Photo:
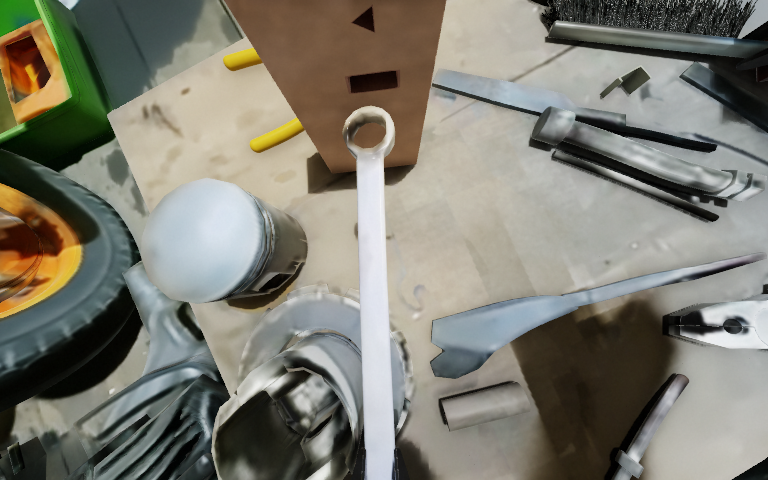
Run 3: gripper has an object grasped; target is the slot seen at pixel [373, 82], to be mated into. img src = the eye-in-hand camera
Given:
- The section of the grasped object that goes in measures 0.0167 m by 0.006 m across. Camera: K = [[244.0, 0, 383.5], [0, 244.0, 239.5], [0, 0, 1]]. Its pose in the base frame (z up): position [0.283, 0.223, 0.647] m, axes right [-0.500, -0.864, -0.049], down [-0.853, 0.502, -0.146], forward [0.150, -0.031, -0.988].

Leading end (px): (369, 111)
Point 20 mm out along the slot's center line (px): (378, 128)
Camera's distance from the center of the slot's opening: 11.6 cm
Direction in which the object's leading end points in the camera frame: [-0.03, -1.00, 0.09]
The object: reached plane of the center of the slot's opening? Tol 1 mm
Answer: No
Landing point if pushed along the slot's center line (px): (363, 51)
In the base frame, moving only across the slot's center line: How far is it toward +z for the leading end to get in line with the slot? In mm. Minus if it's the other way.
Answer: -14
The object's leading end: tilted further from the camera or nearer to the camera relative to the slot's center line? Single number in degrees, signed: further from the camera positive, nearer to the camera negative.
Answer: -3.2
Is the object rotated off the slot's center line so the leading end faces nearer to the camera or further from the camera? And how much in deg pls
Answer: Nearer, 3.2°
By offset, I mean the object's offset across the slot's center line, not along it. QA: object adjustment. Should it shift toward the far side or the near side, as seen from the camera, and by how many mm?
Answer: Far side, 14 mm
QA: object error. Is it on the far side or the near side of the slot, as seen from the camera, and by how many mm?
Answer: Near side, 14 mm
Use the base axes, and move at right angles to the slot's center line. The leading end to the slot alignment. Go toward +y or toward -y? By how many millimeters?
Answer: -y, 2 mm
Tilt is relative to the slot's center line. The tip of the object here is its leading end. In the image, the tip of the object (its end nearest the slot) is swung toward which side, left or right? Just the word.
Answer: right
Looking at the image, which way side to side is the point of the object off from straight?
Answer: Right
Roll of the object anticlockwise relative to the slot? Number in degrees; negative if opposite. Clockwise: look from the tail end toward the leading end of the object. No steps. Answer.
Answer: 4.4
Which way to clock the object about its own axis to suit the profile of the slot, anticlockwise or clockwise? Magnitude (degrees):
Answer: Clockwise, 4.4°
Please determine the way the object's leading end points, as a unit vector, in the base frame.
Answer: [0.88, -0.47, 0.05]
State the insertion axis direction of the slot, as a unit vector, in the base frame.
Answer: [0.91, -0.41, 0.00]
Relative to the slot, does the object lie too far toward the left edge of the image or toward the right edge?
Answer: It lies too far toward the left edge.
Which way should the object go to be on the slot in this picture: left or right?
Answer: right
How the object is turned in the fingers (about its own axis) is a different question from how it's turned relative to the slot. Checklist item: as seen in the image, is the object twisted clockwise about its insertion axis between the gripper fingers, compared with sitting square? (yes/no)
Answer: No
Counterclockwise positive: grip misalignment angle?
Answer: +8.1°
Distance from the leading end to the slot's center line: 14 mm
